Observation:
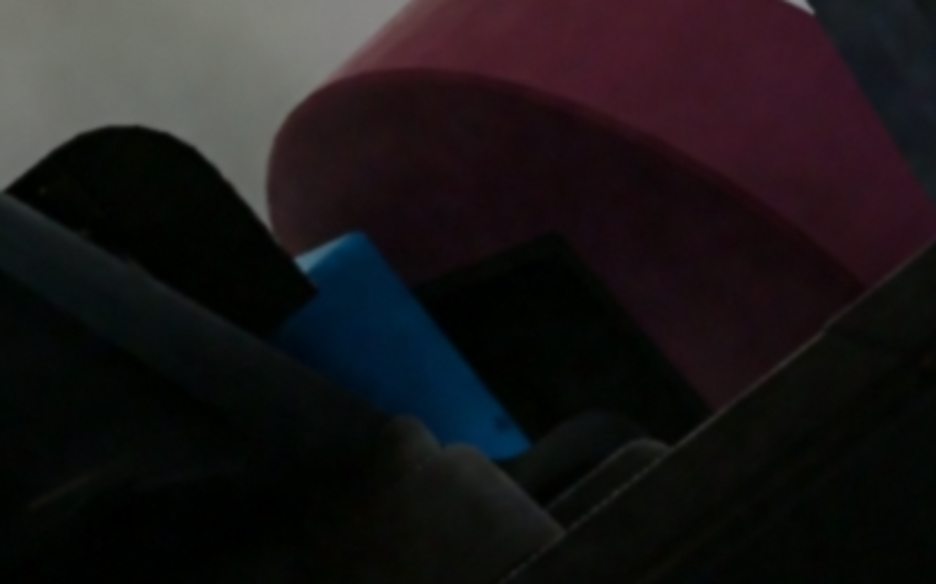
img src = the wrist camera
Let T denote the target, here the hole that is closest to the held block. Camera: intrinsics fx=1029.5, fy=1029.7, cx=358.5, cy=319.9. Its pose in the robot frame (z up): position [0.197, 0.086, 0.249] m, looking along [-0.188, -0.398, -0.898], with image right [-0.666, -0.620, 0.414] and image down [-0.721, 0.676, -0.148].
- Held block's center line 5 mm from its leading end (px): (389, 391)
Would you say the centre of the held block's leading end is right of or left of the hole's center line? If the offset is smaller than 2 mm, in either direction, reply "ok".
Left
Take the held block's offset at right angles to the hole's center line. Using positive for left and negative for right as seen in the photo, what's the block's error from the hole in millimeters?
+23.0 mm
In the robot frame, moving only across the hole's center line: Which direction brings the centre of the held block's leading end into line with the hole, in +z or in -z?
+z
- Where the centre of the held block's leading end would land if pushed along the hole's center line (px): (449, 327)
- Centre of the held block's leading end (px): (412, 371)
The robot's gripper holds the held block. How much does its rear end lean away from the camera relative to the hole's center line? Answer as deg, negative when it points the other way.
+7
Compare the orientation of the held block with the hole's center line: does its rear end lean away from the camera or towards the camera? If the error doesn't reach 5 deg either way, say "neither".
Away
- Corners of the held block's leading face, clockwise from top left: (277, 265), (361, 225), (584, 506), (448, 475)
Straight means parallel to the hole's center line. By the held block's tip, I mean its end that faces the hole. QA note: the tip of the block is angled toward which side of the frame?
Right
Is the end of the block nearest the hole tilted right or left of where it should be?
right
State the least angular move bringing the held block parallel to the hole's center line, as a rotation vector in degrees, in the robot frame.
[9, 0, 4]
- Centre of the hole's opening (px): (567, 411)
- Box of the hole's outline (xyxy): [383, 252, 800, 532]
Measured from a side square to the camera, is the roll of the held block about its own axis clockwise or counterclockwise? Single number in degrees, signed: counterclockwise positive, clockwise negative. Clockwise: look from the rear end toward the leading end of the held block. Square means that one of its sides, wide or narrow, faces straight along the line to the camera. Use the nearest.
-13
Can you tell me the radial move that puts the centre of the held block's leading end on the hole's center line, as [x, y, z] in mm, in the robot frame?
[-20.5, 0.0, 10.7]
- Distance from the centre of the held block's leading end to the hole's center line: 23.1 mm
